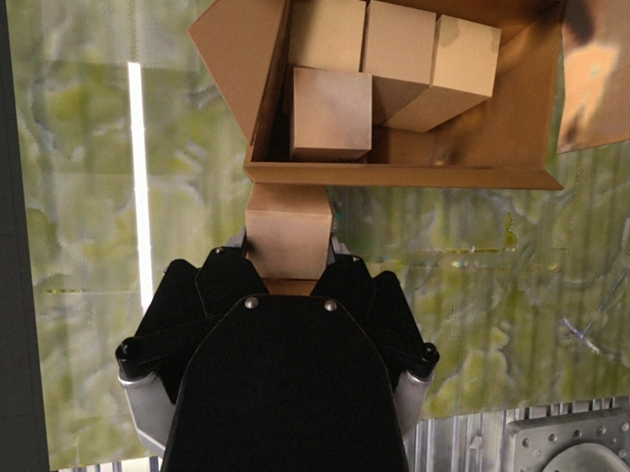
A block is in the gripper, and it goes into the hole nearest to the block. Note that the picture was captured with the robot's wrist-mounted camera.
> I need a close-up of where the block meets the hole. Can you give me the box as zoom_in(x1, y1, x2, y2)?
zoom_in(200, 160, 350, 310)
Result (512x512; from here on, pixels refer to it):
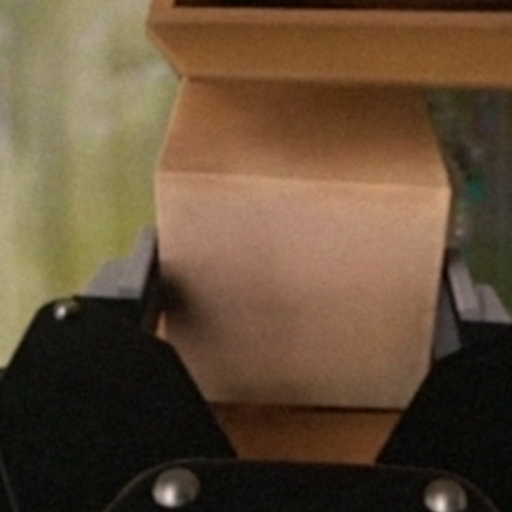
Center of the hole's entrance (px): (299, 349)
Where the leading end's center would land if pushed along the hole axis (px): (296, 358)
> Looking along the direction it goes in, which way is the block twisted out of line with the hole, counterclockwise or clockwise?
It's twisted 3.1° clockwise out of line.
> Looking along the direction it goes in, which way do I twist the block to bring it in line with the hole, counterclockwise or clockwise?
Twist it 3.1° counterclockwise.
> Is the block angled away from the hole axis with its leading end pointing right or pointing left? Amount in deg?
Right, 0.3 deg
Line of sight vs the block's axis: 52.5 deg
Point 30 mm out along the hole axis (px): (305, 243)
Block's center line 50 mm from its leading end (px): (308, 147)
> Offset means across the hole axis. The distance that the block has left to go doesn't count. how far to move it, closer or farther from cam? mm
farther, 4.9 mm
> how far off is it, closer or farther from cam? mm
closer, 4.9 mm
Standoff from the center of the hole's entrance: 9.1 mm
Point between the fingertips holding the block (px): (301, 264)
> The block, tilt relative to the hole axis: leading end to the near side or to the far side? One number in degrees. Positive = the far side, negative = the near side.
9.1
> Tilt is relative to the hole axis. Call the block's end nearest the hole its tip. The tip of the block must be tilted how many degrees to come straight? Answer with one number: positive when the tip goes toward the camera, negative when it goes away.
+9.1°
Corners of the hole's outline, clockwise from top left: (190, 295), (392, 299), (430, 413), (176, 415)
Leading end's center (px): (298, 327)
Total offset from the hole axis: 4.9 mm
